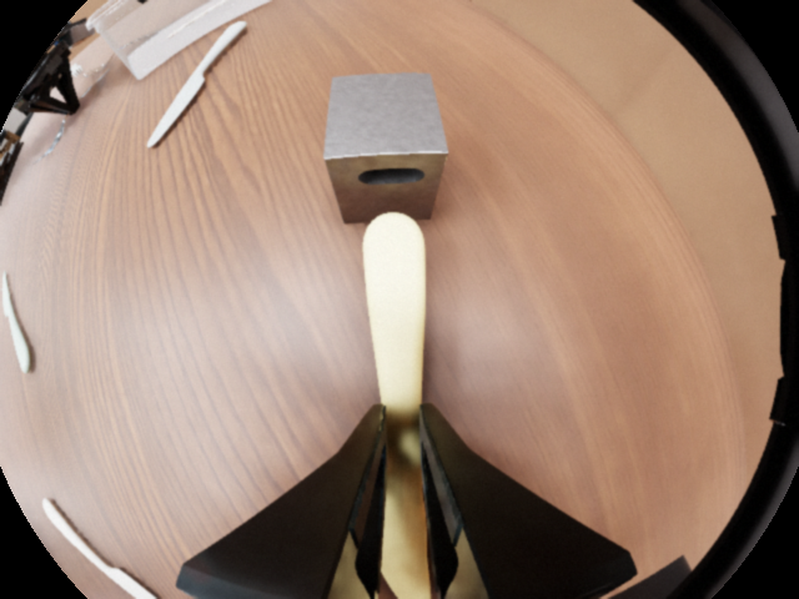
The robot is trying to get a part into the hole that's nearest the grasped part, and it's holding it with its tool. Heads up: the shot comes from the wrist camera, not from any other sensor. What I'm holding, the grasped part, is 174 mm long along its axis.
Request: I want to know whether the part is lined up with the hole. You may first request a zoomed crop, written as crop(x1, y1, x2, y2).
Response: crop(210, 90, 560, 440)
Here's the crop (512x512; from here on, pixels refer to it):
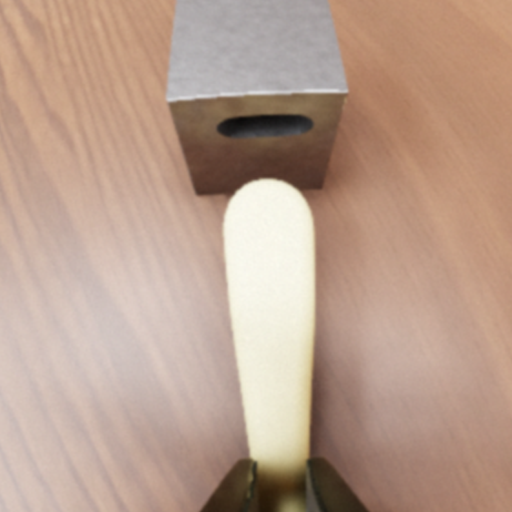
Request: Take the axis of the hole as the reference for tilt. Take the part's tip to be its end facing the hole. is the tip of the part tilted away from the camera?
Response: no
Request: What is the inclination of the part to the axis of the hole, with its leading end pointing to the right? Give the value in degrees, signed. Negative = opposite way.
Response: 1
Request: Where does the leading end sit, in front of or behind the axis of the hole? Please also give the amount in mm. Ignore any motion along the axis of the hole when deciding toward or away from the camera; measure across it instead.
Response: 13 mm behind
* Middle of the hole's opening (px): (265, 126)
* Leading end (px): (266, 180)
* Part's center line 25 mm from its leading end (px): (271, 274)
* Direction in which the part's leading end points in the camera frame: [-0.06, -0.98, 0.16]
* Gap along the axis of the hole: 8 mm
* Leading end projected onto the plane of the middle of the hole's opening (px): (264, 154)
